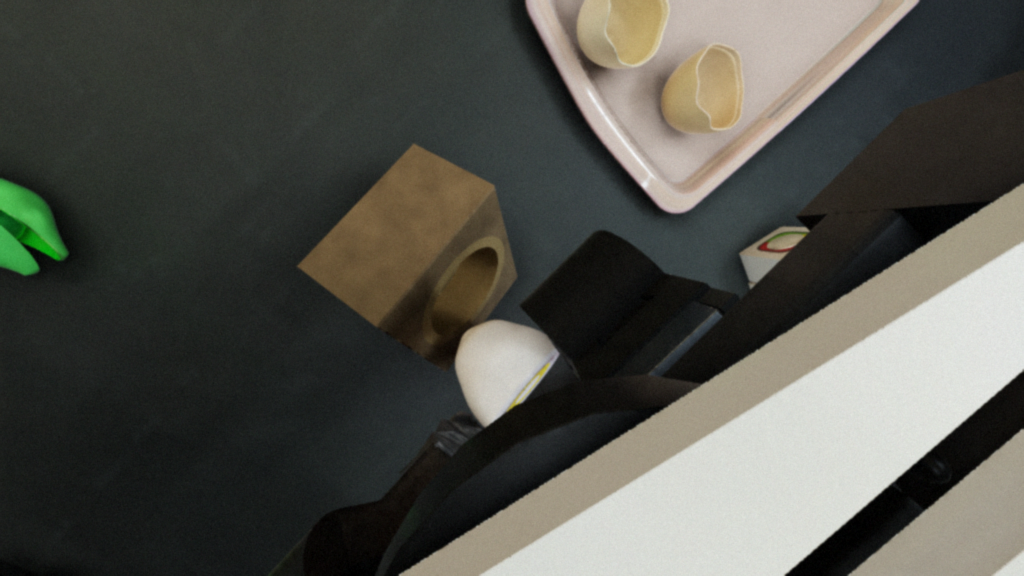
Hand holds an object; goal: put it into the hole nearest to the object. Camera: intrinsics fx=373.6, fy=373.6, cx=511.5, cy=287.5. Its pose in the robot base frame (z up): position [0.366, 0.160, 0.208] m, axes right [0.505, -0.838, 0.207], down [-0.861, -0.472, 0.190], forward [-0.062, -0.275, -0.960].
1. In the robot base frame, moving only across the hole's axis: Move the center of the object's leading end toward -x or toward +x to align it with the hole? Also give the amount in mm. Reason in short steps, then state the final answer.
Move toward the bottom of the picture ≈ -13.4 mm, along [-0.98, 0.11, 0.16]
Move further from the camera ≈ 0.6 mm, along [-0.19, -0.56, -0.81]
x: -13.4 × -0.98 + 0.6 × -0.19 = 13.0 mm
Answer: +x, 13.0 mm
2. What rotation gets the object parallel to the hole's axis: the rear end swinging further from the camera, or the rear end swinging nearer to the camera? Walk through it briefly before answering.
Leading end at [465, 333]
30 mm back along its center line: [524, 386]
If it were straight, that would be at [530, 378]
The difference has a component of 0.7 px further from the camera
At about 0.47 px/mm, that's 0.7 / 0.47 = 1.5 mm
Its rear end leans asin(1.5 / 30) = 3° that way, so its leading end points nearer to the camera
Answer: nearer
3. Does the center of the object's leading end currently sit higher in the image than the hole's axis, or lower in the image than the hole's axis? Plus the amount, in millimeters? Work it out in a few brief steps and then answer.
Leading end at [465, 333], hole at [467, 292]
Gap along the axis ≈ 9.3 mm
Pushed straight in, it lands at [447, 320]
Its miss has a component of 34.5 px toward the bottom of the picture
Scale that way ≈ 2.57 px/mm
Offset = 34.5 / 2.57 = 13.4 mm
Answer: lower, 13.4 mm
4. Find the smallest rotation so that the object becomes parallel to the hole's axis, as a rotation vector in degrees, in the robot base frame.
[-1, 4, 6]
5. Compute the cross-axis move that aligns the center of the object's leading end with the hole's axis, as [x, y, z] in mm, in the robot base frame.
[13.1, -1.8, -2.6]
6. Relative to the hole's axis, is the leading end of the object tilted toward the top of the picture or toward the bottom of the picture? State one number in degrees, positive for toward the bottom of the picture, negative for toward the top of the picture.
-7
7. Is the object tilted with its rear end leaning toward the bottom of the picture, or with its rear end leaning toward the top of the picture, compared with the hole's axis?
down
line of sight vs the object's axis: 73 degrees
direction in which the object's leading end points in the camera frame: [-0.74, -0.61, 0.28]
